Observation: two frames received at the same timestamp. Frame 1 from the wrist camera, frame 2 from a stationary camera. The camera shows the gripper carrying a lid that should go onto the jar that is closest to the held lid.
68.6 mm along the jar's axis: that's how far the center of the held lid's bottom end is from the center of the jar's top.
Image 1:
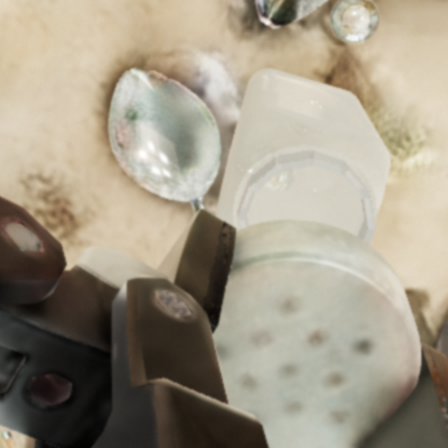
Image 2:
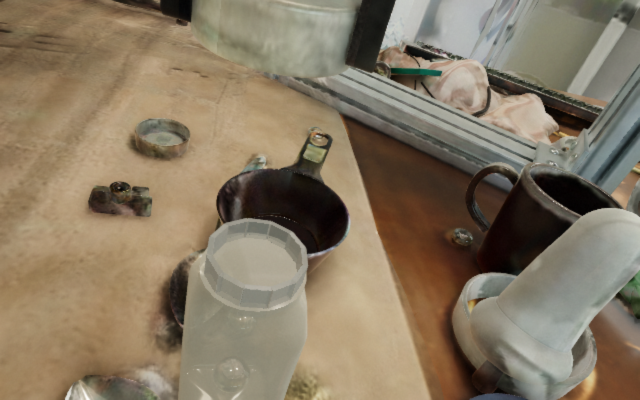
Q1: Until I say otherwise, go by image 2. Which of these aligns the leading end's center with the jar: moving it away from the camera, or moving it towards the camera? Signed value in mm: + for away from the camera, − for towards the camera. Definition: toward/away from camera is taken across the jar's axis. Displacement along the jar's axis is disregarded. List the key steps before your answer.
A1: Image 2: leading end at [274, 45], jar at [258, 251]
Image 1: leading end at [292, 323], jar at [306, 225]
Let g be the gap along the axis, d the offset away from image 2's camera, and s the offset to the right in image 2
s ≈ -8.1 mm
In image 2 it looks 51.7 mm out along the axis: 0.72 g + 0.69 d + 0.03 s = 51.7
In image 1 it looks 16.8 mm out along the axis: 0.34 g - 0.78 d + 0.53 s = 16.8
Solving: g = 69.2 mm, d = 3.1 mm
So: -3.1

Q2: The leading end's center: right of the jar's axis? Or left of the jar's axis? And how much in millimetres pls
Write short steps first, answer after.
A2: Leading end at [274, 45], jar at [258, 251]
Gap along the axis ≈ 68.6 mm
Pushed straight on, it lands at [237, 240]
Its miss has a component of 23.5 px left
Scale that way ≈ 2.91 px/mm
Offset = 23.5 / 2.91 = 8.1 mm
So: 8.1 mm left

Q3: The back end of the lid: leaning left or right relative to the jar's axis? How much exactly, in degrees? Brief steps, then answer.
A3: Leading end at [274, 45]
10 mm back along its center line: [281, 4]
If it were straight, that would be at [281, 4]
The difference has a component of 0.7 px left
At about 4.21 px/mm, that's 0.7 / 4.21 = 0.2 mm
Its back end leans asin(0.2 / 10) = 1° that way, so its leading end points right
So: 1° left
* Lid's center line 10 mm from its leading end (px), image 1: [292, 350]
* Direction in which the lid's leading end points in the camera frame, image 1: [0.03, -0.17, 0.98]
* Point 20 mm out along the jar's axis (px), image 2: [269, 206]
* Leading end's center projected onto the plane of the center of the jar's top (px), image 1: [283, 201]

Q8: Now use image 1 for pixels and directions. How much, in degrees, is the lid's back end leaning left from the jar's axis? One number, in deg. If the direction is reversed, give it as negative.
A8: +1
